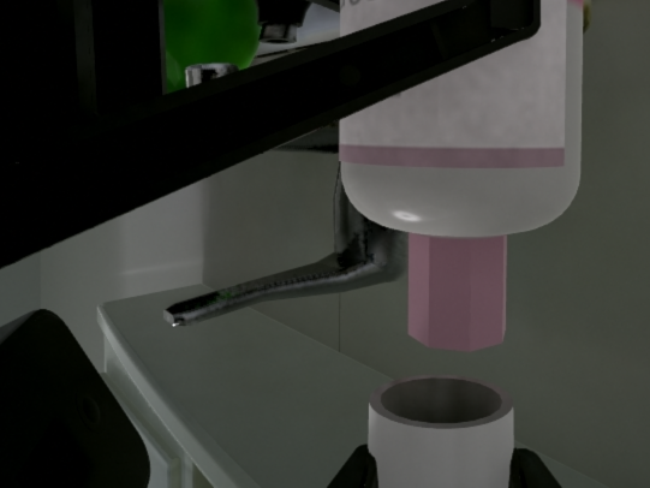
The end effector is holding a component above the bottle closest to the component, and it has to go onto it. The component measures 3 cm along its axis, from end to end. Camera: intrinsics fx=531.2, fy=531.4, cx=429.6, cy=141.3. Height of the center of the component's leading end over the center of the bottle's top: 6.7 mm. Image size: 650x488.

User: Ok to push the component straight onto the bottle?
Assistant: Not yet. Tilt the component's rear end 7 degrees away from the camera, pivoting on its leading end. Move the component 2.9 mm right and 11.8 mm away from the camera. Then push it straight on.
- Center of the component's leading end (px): (441, 398)
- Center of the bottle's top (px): (457, 331)
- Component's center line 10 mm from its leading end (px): (440, 462)
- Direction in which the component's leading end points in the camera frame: [0.01, -0.99, 0.11]
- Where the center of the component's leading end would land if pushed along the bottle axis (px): (441, 358)
